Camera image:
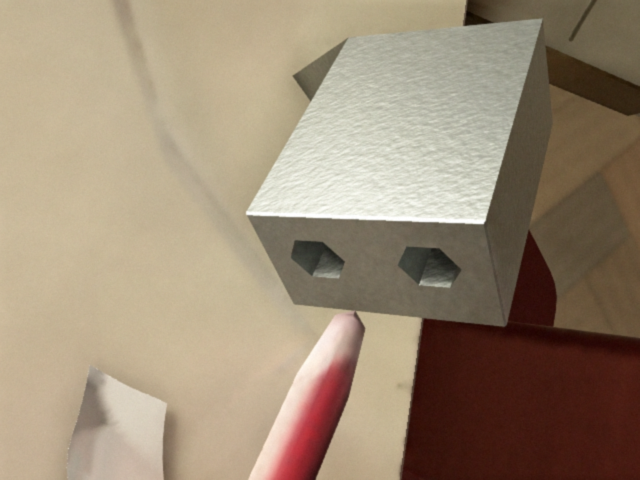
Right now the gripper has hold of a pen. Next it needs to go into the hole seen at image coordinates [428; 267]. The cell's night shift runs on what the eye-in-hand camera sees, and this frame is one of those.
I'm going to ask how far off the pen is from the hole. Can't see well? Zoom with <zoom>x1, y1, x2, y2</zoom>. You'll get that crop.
<zoom>150, 130, 500, 480</zoom>
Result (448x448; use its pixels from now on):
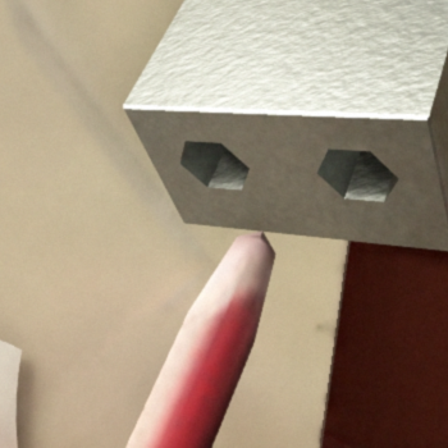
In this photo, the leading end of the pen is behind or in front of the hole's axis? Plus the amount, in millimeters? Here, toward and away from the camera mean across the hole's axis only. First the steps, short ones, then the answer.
Leading end at (262, 230), hole at (356, 175)
Gap along the axis ≈ 10.5 mm
Pushed straight in, it lands at (287, 168)
Its miss has a component of 17.1 px away from the viewer
Scale that way ≈ 4.62 px/mm
Offset = 17.1 / 4.62 = 3.7 mm
=> Behind, 3.7 mm
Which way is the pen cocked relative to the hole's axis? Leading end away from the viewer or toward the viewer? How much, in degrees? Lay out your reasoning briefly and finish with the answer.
If it were straight, the pen would be seen about 58° from end-on
It's seen about 61° from end-on
Its back end leans 61 - 58 = 3° away from the viewer, so its leading end points toward the viewer
=> Toward, 3 degrees
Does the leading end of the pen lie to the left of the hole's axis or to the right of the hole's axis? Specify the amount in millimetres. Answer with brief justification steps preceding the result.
Leading end at (262, 230), hole at (356, 175)
Gap along the axis ≈ 10.5 mm
Pushed straight in, it lands at (287, 168)
Its miss has a component of 67.5 px to the left
Scale that way ≈ 7.7 px/mm
Offset = 67.5 / 7.7 = 8.8 mm
=> Left, 8.8 mm
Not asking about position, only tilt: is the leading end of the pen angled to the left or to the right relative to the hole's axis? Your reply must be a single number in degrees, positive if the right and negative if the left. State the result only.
1
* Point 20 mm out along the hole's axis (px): (313, 306)
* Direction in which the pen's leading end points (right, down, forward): [0.38, -0.75, 0.54]
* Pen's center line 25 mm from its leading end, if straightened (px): (190, 411)
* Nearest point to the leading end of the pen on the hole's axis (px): (335, 240)
